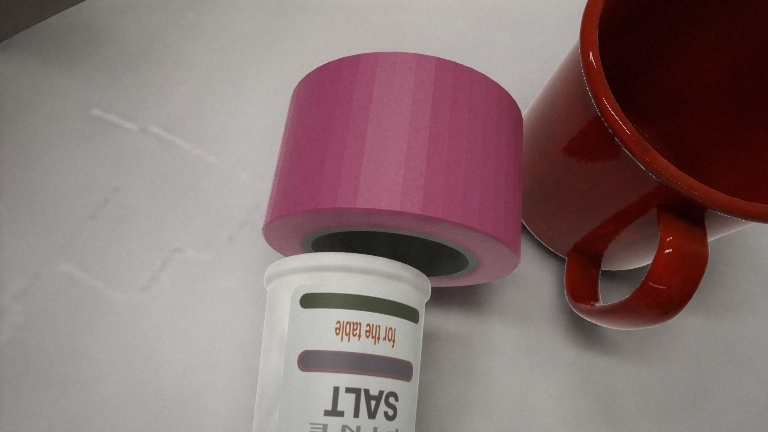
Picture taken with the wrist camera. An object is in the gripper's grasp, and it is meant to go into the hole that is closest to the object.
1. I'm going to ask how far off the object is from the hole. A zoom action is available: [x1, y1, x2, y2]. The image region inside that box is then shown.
[120, 22, 530, 432]
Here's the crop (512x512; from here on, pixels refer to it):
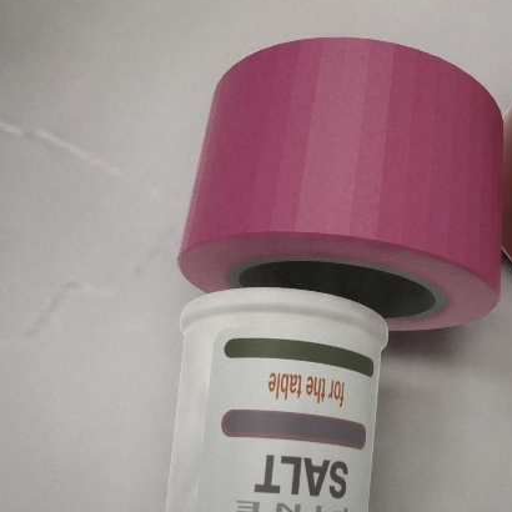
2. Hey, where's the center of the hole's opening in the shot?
(336, 293)
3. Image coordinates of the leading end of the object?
(286, 320)
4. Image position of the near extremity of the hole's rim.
(344, 263)
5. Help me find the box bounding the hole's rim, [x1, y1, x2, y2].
[238, 260, 435, 318]
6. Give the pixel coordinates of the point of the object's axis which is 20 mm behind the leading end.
(276, 414)
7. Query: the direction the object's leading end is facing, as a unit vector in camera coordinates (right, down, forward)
[0.07, -0.91, 0.42]
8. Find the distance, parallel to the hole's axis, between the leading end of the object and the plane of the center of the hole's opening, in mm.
8.8 mm
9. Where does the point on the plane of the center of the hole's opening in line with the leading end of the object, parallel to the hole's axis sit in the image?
(291, 282)
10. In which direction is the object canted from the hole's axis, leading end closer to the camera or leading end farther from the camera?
Farther
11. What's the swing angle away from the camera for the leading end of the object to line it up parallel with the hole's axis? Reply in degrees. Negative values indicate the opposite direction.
-4.6
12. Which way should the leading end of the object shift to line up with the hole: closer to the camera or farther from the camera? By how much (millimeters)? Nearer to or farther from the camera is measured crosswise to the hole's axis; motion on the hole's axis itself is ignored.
4.6 mm farther
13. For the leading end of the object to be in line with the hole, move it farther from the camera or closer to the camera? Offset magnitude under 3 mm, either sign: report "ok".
Farther
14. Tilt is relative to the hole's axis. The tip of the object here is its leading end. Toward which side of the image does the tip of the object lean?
Left
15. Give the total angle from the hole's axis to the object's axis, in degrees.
5.2
